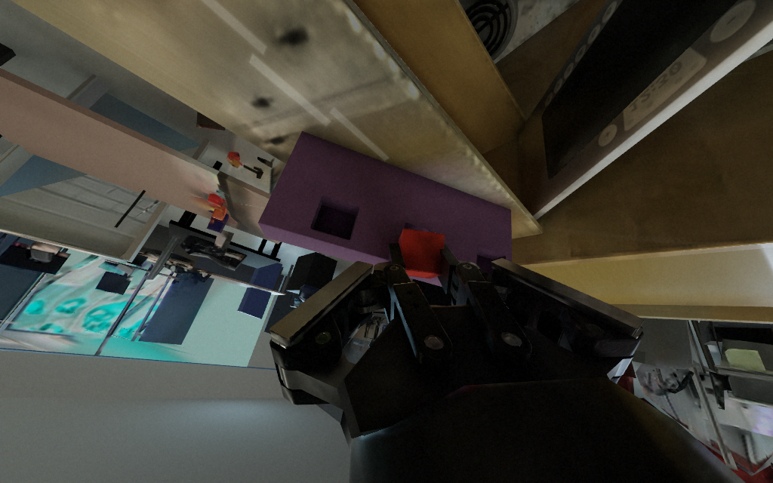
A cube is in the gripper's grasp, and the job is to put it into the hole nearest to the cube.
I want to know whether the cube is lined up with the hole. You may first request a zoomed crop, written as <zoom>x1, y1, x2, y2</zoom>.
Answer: <zoom>320, 200, 470, 350</zoom>
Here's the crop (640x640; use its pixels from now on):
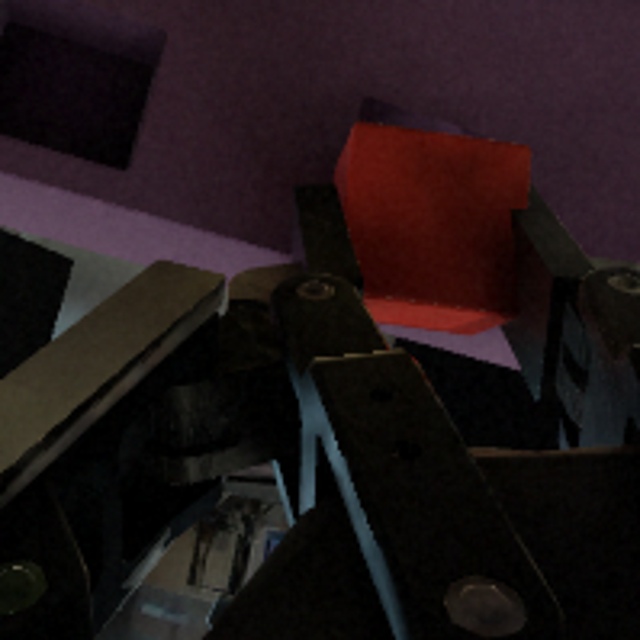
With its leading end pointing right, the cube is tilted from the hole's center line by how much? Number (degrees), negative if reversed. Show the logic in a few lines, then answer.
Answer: Leading end at (403, 249)
20 mm back along its center line: (425, 228)
If it were straight, that would be at (449, 219)
The difference has a component of 23.8 px left
At about 5.41 px/mm, that's 23.8 / 5.41 = 4.4 mm
Its tail end leans asin(4.4 / 20) = 13° that way, so its leading end points right
Answer: 13
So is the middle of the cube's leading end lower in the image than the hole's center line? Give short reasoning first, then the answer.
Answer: Leading end at (403, 249), hole at (422, 185)
Gap along the axis ≈ 6.6 mm
Pushed straight in, it lands at (390, 258)
Its miss has a component of 76.6 px down in the image
Scale that way ≈ 4.8 px/mm
Offset = 76.6 / 4.8 = 16.0 mm
Answer: Yes
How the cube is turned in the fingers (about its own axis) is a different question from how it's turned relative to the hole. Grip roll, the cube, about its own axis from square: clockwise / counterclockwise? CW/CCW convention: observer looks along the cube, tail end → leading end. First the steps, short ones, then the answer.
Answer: Across its leading end, its midline runs from (325, 239) to (480, 260)
Square in the fingers, that would run from (325, 250) to (480, 249)
So it's rolled about 9° clockwise
Answer: Clockwise
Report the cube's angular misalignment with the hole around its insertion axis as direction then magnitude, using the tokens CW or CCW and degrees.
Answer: CCW 5
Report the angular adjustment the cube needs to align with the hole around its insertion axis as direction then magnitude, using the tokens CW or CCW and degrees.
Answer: CW 5
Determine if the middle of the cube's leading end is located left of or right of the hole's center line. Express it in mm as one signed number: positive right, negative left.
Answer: -7.8
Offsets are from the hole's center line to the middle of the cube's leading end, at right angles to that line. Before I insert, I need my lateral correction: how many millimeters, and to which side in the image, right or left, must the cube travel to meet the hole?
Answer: 7.8 mm, right
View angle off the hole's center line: 31°
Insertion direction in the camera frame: [-0.28, 0.33, 0.90]
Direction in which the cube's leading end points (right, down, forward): [-0.06, 0.26, 0.96]
